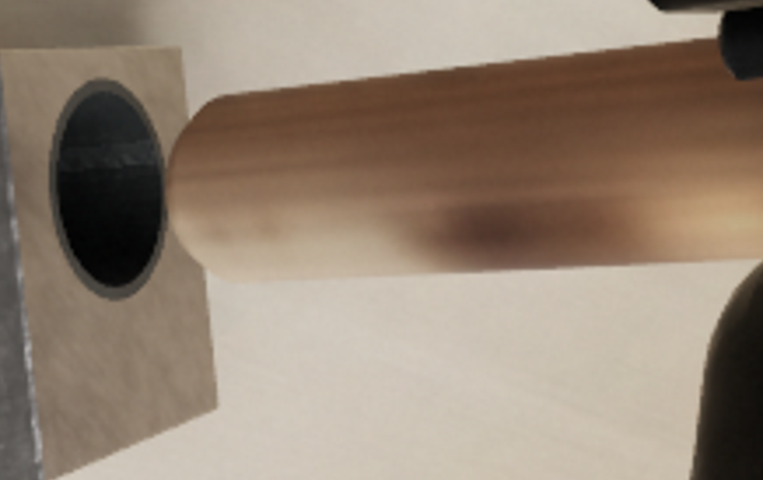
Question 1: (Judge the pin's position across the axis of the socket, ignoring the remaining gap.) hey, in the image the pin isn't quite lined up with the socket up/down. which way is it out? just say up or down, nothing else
down
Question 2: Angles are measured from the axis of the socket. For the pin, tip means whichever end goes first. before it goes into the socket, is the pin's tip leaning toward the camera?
no
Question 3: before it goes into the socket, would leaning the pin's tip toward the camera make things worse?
no
